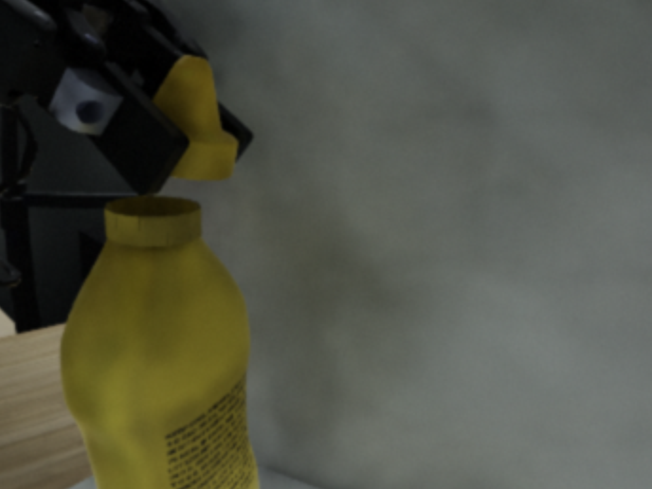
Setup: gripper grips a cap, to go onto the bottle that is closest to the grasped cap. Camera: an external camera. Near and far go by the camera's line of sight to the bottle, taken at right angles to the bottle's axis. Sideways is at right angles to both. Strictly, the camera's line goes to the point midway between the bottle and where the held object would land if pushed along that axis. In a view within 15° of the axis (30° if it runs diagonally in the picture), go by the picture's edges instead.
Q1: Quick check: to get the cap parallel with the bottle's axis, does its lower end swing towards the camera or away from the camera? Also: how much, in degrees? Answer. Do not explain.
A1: Towards, 5°
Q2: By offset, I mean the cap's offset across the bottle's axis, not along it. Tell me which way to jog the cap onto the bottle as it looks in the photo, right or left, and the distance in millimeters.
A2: Left, 8 millimeters
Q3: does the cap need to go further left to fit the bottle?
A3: yes
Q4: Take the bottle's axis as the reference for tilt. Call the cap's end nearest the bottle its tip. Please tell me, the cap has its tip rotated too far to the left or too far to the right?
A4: Too far to the left.
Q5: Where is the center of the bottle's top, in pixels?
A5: (152, 205)
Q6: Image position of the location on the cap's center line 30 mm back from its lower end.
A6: (192, 72)
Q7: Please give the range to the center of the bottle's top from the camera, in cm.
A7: 19.0 cm
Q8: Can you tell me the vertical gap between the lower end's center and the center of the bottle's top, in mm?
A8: 14 mm
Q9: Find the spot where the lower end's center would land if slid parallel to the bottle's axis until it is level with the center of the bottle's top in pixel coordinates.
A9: (176, 205)
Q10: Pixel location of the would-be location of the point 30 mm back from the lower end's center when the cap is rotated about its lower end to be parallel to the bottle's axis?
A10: (176, 70)
